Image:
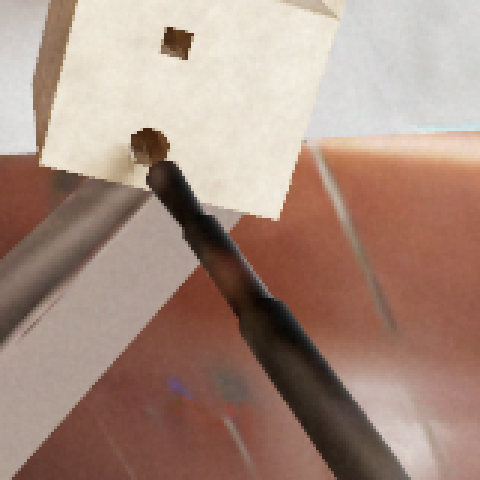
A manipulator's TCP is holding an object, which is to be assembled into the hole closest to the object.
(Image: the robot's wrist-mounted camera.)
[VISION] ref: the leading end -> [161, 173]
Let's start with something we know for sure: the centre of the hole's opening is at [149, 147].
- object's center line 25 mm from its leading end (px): [212, 247]
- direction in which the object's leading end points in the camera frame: [-0.48, -0.59, 0.65]
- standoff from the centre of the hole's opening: 10.6 mm
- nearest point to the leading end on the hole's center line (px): [155, 166]
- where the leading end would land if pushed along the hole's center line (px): [155, 154]
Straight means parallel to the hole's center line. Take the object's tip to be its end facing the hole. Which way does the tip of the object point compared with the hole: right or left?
Left
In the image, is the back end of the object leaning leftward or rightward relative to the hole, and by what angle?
Rightward, 10°
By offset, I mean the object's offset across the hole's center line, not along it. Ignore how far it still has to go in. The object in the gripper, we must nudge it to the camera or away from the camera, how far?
To the camera, 1.7 mm.
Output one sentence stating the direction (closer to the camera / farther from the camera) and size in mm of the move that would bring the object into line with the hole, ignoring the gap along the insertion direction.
Move it 1.7 mm closer to the camera.
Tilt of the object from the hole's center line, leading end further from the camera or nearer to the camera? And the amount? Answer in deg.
14 degrees nearer
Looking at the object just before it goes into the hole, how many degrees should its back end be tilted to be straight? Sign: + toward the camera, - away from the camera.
+14°
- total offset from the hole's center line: 1.8 mm
